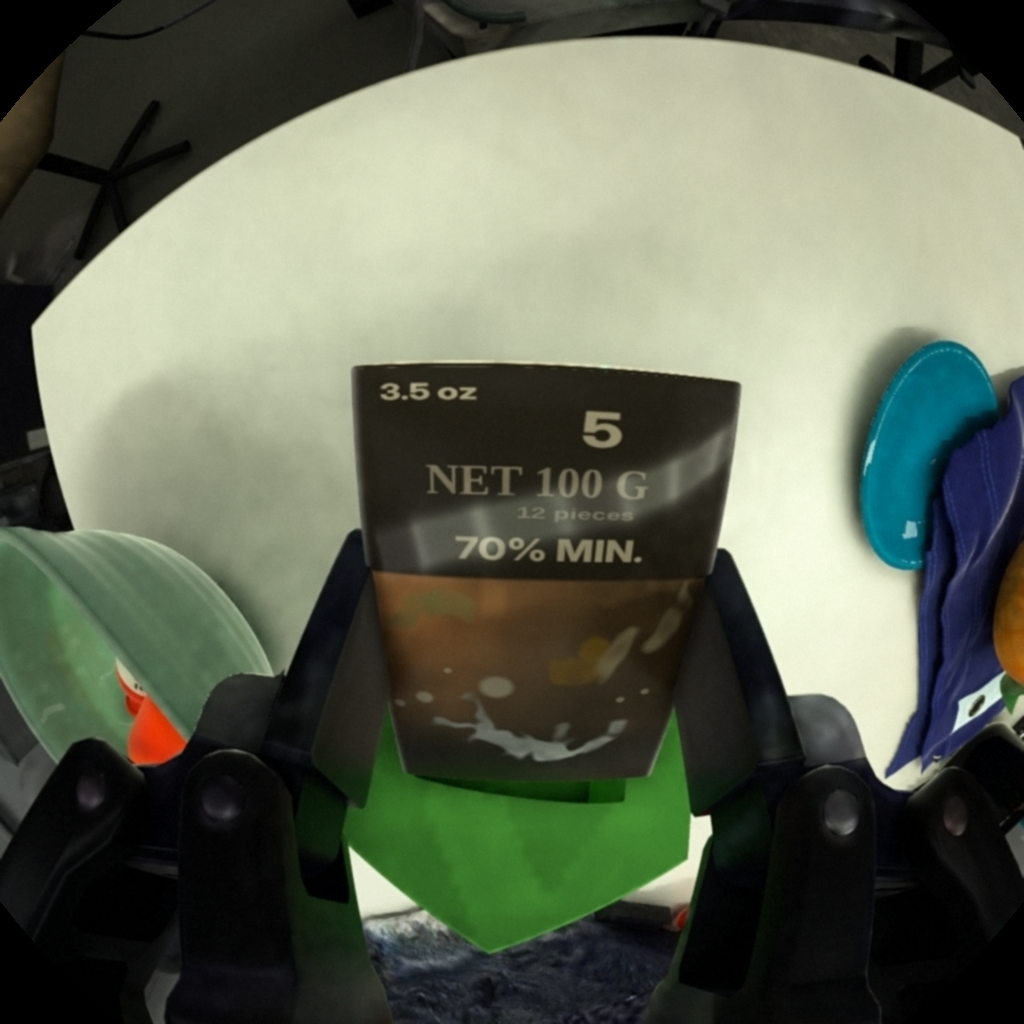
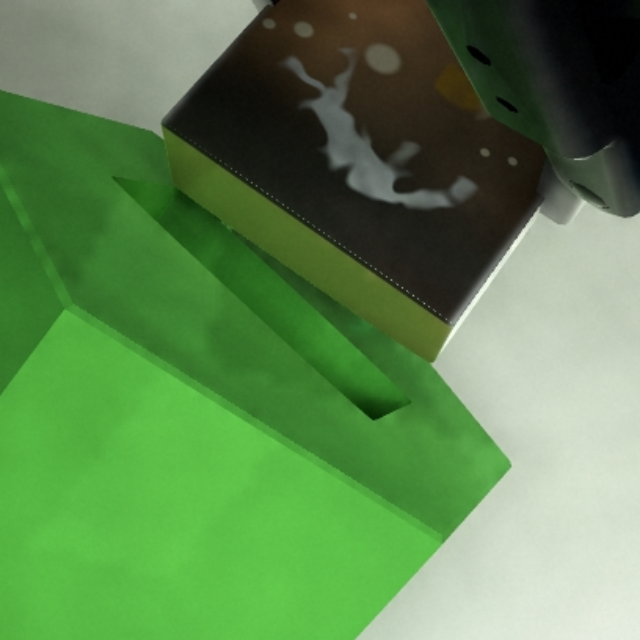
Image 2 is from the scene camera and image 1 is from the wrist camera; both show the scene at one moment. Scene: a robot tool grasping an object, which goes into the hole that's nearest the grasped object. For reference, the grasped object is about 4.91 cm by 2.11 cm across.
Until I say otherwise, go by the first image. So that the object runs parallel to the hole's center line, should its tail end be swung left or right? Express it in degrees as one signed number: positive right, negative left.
+5
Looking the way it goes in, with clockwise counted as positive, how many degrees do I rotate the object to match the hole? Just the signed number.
+5
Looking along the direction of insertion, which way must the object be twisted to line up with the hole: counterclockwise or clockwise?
clockwise
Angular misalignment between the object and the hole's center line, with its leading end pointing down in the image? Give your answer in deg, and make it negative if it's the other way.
+31
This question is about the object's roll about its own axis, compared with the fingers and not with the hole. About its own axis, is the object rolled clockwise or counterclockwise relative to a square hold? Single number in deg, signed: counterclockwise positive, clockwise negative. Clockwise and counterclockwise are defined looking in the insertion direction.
+1
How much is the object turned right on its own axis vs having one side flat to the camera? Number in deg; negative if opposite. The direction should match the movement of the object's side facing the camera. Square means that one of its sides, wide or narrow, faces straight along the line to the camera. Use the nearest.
+4
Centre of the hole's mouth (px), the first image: [522, 749]
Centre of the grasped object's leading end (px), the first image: [527, 745]
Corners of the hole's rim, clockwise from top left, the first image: [422, 683], [629, 716], [624, 806], [401, 775]
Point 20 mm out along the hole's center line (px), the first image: [537, 736]
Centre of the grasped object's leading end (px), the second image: [302, 252]
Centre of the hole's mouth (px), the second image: [269, 294]
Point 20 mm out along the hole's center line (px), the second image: [353, 189]
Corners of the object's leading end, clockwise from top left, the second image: [157, 120], [453, 327], [430, 368], [171, 187]
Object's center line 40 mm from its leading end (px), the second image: [453, 65]
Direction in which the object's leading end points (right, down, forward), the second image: [-0.55, 0.78, -0.32]
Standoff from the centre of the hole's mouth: 8 mm
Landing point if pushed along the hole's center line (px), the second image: [269, 294]
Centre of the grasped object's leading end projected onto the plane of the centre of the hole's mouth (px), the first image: [521, 750]
